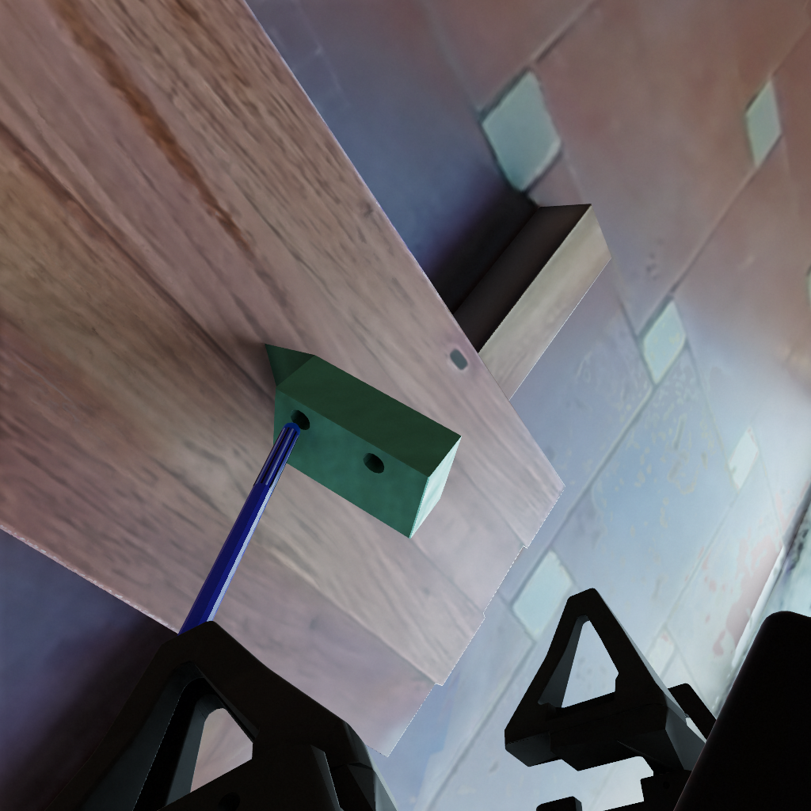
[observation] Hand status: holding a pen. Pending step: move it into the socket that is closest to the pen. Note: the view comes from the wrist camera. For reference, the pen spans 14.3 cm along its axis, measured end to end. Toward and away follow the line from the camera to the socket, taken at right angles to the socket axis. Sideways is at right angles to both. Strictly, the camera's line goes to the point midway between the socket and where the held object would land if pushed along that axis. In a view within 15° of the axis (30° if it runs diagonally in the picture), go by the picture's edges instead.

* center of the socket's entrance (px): [300, 420]
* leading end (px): [292, 427]
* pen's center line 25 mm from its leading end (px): [273, 468]
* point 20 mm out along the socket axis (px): [266, 450]
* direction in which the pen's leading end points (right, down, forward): [0.13, -0.54, 0.83]
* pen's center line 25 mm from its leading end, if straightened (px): [249, 467]
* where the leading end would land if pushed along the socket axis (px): [298, 422]

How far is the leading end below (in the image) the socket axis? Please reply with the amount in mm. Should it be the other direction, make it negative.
0.3

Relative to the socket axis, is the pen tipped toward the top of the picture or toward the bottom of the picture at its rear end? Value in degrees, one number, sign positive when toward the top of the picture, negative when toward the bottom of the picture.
-13

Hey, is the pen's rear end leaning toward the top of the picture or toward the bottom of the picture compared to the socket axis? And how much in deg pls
13° down

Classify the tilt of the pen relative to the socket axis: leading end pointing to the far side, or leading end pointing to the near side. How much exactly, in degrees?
19° to the far side

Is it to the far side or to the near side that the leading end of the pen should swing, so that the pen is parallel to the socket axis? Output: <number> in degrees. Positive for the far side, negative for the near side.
-19
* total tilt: 24°
